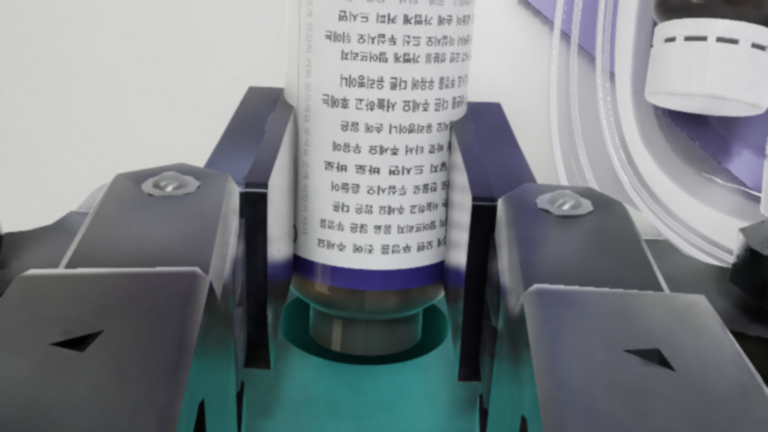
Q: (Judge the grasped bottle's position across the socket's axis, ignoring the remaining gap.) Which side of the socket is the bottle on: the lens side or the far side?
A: the lens side
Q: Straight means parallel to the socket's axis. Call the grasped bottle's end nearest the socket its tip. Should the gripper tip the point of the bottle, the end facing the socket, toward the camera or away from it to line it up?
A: Away from it
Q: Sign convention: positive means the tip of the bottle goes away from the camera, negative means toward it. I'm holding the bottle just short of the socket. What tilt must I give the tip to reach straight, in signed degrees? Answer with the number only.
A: 5
